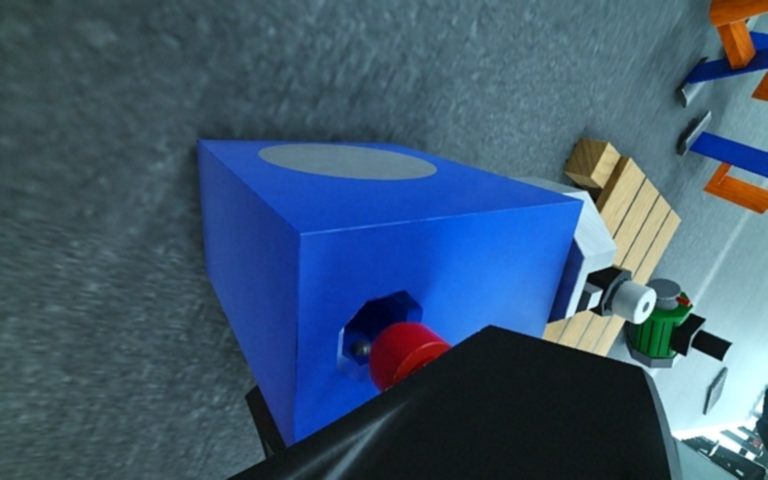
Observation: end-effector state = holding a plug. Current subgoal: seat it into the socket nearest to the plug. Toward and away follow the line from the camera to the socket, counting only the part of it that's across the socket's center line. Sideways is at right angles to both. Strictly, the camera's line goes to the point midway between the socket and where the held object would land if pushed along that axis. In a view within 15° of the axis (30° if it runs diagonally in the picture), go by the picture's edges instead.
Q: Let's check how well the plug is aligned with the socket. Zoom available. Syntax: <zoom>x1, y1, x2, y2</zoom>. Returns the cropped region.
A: <zoom>270, 250, 450, 430</zoom>
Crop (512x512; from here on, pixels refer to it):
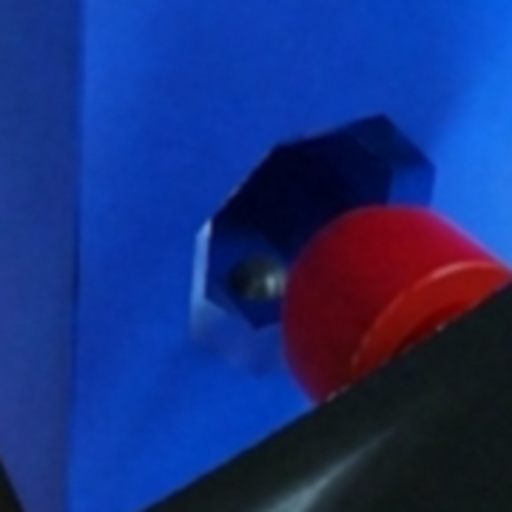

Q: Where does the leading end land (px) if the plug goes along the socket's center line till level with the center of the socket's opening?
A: (322, 249)

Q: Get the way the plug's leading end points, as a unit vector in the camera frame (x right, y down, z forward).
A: [-0.49, -0.28, 0.83]

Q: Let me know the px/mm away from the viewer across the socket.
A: 8.5

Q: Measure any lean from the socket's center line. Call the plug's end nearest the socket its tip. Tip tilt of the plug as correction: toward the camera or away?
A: As correction, the tip should be tilted 6.5° toward the camera.

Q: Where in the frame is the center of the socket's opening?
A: (318, 248)

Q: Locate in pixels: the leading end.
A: (352, 279)

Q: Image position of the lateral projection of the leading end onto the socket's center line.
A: (348, 277)
